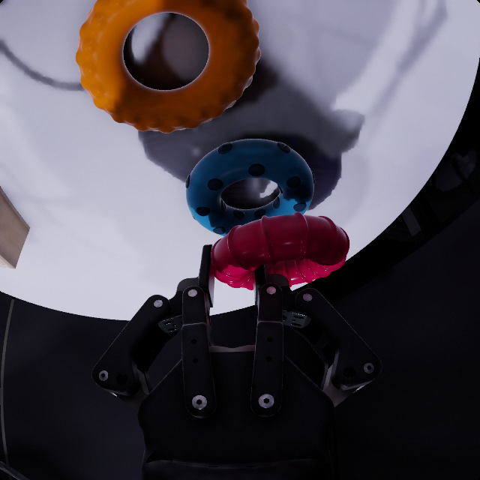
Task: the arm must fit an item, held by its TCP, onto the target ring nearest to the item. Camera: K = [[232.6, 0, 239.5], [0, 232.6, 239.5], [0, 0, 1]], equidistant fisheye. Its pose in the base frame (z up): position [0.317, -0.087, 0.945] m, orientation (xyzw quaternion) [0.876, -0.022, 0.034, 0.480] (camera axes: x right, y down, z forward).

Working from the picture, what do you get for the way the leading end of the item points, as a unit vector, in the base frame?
[0.00, 0.14, -0.99]
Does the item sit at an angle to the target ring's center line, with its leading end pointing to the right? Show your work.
Leading end at (277, 240)
20 mm back along its center line: (281, 267)
If it were straight, that would be at (282, 265)
The difference has a component of 0.8 px to the left
At about 1.5 px/mm, that's 0.8 / 1.5 = 0.5 mm
Its tail end leans asin(0.5 / 20) = 1° that way, so its leading end points to the right
Answer: Yes
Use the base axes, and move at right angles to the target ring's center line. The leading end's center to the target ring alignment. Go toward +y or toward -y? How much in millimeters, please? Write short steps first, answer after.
Move to the right ≈ -13.2 mm, along [0.98, 0.18, 0.00]
Move away from the viewer ≈ -13.6 mm, along [0.18, -0.98, 0.00]
y: -13.2 × 0.18 + -13.6 × -0.98 = 11.0 mm
Answer: 11.0 mm +y
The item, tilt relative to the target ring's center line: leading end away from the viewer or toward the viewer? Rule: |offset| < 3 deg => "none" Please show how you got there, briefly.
Leading end at (277, 240)
20 mm back along its center line: (281, 267)
If it were straight, that would be at (282, 265)
The difference has a component of 1.7 px away from the viewer
At about 0.63 px/mm, that's 1.7 / 0.63 = 2.7 mm
Its tail end leans asin(2.7 / 20) = 8° that way, so its leading end points toward the viewer
Answer: Toward
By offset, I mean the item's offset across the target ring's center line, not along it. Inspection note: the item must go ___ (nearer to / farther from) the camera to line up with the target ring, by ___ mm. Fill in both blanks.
Nearer to, 13.6 mm
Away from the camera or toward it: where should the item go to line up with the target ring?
Toward it
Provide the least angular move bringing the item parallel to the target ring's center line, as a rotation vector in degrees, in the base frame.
[-8, 0, 0]
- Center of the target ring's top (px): (253, 209)
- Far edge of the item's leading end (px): (279, 258)
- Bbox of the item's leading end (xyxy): [221, 210, 332, 259]
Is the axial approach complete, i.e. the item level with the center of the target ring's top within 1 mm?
No
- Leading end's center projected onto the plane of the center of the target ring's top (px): (273, 218)
